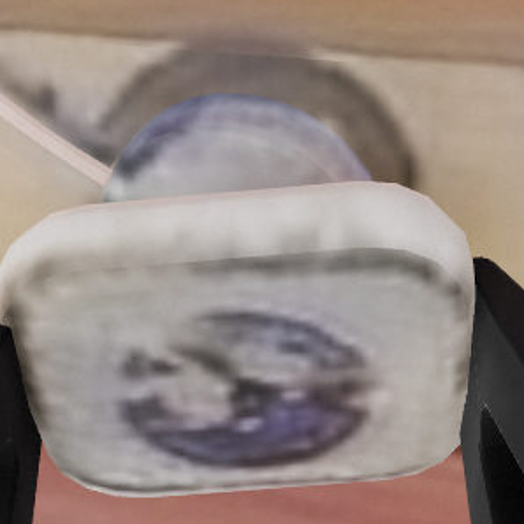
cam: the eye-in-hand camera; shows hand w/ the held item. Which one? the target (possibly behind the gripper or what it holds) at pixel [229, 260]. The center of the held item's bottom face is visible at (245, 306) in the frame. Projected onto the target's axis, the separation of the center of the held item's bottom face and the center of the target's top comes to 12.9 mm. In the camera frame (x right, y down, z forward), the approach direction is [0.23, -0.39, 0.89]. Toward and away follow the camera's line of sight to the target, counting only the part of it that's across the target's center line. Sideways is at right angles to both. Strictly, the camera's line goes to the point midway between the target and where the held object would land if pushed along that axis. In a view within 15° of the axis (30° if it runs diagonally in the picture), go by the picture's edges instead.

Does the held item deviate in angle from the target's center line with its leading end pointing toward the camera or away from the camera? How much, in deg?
Toward, 7°
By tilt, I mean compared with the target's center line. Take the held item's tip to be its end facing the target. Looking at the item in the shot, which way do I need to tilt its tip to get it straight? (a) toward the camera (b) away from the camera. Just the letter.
b
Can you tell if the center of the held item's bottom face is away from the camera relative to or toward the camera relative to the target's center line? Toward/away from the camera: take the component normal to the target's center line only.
Toward
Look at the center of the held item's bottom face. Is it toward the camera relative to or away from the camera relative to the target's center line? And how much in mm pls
Toward, 5.6 mm
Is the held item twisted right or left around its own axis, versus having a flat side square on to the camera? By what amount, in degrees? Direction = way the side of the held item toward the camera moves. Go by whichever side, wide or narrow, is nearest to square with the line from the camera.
Left, 7°
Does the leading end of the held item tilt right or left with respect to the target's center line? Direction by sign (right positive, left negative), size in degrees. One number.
-18
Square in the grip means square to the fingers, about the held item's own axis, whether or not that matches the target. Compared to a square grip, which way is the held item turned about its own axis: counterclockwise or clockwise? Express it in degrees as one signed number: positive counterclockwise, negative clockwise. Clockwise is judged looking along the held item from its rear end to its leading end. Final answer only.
+6
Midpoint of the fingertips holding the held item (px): (247, 317)
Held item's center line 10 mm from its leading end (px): (244, 388)
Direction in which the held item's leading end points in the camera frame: [-0.02, -0.60, 0.80]
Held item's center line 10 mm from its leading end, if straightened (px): (218, 369)
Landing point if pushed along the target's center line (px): (274, 239)
